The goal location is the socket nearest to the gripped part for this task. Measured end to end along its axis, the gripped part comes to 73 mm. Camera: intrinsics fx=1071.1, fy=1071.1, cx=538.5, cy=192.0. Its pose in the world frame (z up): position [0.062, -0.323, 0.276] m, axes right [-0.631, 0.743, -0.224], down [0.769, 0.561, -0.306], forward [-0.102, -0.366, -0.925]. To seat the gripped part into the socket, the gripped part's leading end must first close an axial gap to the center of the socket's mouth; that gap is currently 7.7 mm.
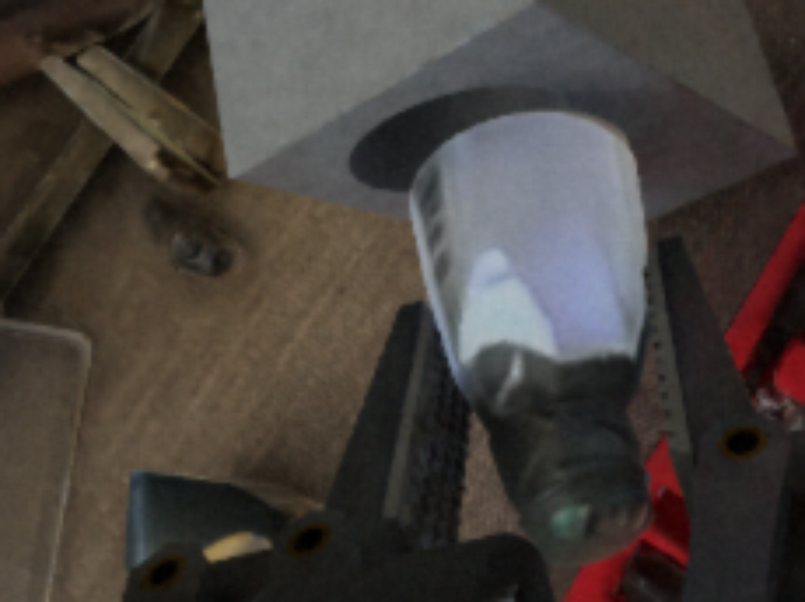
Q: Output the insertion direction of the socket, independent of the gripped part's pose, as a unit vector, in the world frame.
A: [-0.58, -0.81, 0.00]

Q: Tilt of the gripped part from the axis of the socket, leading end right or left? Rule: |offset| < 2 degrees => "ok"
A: Right

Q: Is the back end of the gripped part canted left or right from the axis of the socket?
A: Left

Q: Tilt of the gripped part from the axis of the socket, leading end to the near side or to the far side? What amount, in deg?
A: Far side, 8 degrees

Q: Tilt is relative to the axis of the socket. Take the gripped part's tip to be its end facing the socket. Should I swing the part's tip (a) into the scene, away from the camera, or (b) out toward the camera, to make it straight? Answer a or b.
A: b
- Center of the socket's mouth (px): (460, 142)
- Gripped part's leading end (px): (518, 166)
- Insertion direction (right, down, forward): [-0.23, -0.90, 0.36]
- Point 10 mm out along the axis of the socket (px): (471, 189)
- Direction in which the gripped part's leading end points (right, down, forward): [-0.18, -0.86, 0.48]
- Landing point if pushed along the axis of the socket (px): (508, 130)
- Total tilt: 8 degrees
